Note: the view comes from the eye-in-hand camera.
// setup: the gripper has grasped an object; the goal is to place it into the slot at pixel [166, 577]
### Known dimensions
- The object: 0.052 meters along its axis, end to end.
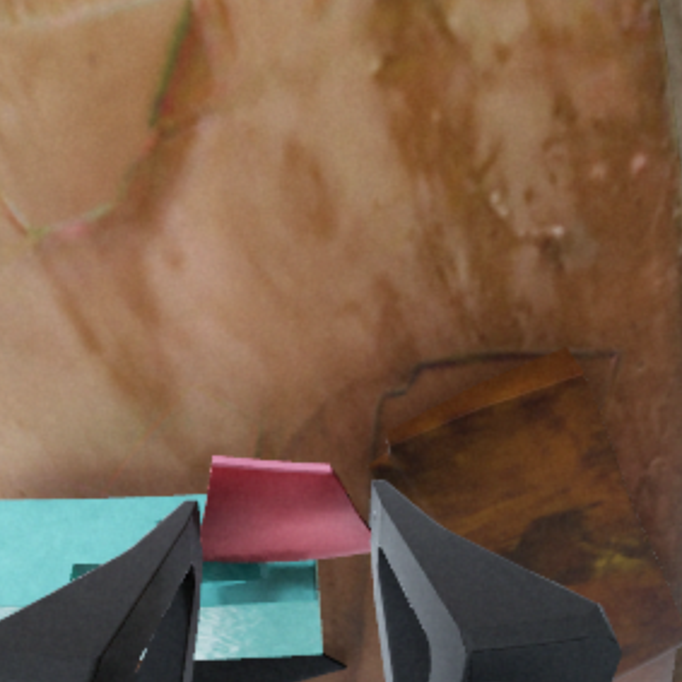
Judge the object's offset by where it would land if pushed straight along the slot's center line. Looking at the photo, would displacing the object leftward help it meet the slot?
Yes
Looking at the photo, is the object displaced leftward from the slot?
No
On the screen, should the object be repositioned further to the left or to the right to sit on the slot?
It should be repositioned further to the left.
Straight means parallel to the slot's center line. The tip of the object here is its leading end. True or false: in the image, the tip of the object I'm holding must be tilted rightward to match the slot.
False
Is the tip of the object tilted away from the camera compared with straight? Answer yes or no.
yes
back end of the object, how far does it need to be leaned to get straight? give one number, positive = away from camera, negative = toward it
+11°
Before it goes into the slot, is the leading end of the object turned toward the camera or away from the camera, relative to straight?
away
